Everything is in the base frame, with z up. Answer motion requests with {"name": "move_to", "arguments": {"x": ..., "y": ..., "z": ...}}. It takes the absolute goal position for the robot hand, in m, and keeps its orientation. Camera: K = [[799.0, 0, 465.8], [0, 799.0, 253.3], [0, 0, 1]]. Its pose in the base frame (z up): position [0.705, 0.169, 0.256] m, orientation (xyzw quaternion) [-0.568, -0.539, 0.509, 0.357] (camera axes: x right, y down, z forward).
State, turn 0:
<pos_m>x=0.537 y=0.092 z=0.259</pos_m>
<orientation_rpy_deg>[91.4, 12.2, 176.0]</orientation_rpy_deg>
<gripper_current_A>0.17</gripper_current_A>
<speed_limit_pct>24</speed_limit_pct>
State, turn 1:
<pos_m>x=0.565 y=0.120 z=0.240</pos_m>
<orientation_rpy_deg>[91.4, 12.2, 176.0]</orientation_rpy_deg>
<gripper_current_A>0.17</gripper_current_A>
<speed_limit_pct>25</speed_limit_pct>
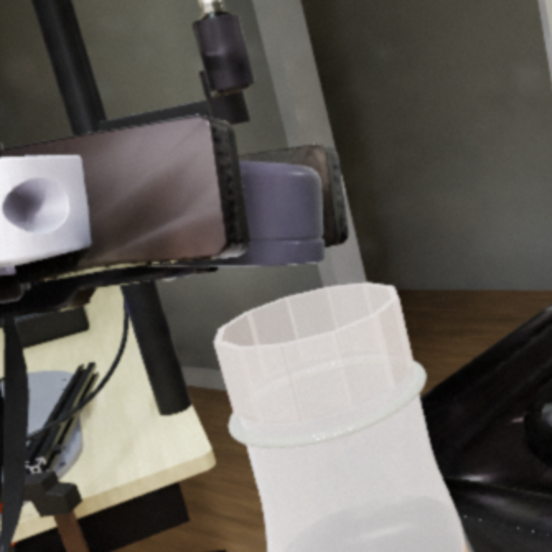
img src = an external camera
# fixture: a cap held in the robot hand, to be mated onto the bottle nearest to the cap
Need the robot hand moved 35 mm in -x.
{"name": "move_to", "arguments": {"x": 0.530, "y": 0.120, "z": 0.240}}

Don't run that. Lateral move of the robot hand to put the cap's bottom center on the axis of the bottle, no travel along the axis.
{"name": "move_to", "arguments": {"x": 0.563, "y": 0.135, "z": 0.240}}

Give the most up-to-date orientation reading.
[91.4, 12.2, 176.0]
